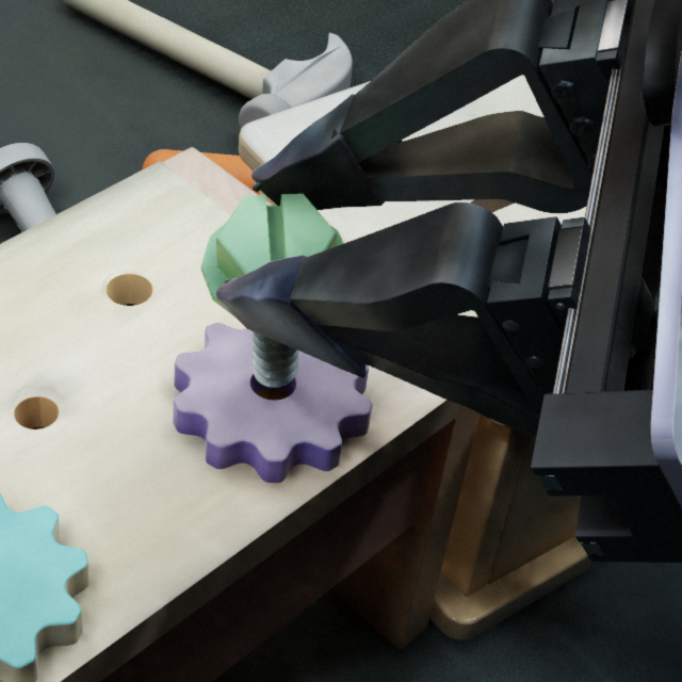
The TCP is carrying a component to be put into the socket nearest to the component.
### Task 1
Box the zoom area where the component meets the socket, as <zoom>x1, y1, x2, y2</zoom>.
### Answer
<zoom>230, 310, 360, 440</zoom>
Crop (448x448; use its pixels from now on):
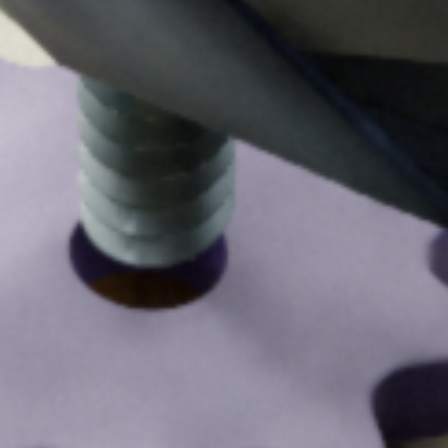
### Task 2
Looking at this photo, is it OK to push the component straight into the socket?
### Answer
Not yet. Swing the component's top 2.5° right and 11.1° to the far side, pivoting on its leading end. Then guide it straight in.
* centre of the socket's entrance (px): (148, 250)
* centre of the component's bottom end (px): (151, 217)
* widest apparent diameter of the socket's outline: 158 px
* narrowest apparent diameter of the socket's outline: 114 px
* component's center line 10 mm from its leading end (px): (151, 144)
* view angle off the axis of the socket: 43.2°
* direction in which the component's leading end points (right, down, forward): [-0.04, 0.55, 0.83]
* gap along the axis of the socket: 3.7 mm
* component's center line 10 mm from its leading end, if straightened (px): (159, 124)
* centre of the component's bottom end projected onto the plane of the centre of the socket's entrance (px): (148, 250)
